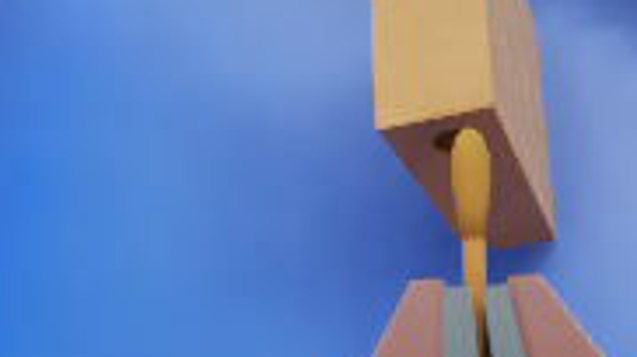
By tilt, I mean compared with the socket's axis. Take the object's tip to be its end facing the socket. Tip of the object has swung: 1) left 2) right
2
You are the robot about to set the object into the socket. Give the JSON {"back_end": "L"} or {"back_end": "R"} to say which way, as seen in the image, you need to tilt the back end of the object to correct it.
{"back_end": "R"}
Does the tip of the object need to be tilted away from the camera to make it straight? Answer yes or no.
yes
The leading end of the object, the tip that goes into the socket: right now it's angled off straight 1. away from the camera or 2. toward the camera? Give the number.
2
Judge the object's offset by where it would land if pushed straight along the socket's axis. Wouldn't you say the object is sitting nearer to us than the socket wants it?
Yes
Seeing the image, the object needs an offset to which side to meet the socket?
The left
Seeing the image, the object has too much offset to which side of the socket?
The right
